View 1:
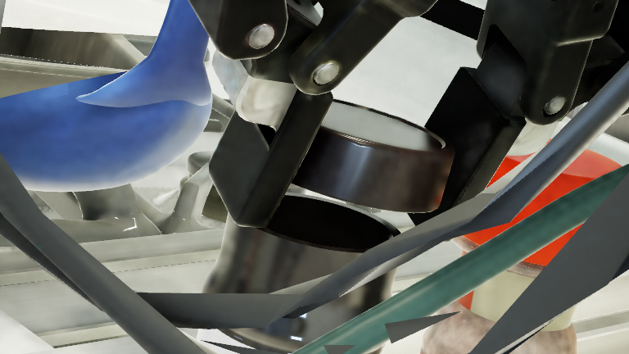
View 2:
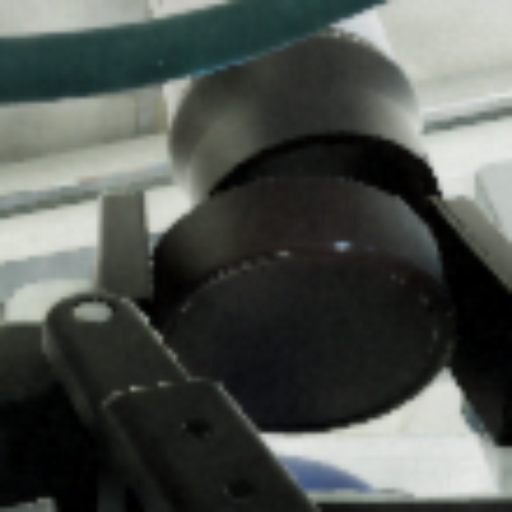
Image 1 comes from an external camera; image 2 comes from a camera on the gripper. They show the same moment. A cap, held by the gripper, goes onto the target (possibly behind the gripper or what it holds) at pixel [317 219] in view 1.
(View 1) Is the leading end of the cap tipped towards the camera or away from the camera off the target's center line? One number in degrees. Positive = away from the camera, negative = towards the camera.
-2
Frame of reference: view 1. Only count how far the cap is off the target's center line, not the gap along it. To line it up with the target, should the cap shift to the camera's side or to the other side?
the camera's side
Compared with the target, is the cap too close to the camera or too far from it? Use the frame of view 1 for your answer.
Too far
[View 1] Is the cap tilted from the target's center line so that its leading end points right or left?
left
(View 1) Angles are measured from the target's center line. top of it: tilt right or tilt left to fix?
left
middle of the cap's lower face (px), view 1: [343, 178]
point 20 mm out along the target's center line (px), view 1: [335, 135]
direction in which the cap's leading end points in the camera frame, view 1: [-0.26, 0.94, 0.22]
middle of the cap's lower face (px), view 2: [289, 279]
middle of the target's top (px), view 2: [318, 226]
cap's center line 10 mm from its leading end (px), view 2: [297, 330]
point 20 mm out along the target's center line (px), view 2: [346, 324]
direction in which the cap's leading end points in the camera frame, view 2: [0.02, -0.65, 0.76]
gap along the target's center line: 9.4 mm
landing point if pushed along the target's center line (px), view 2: [278, 234]
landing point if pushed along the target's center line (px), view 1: [335, 217]
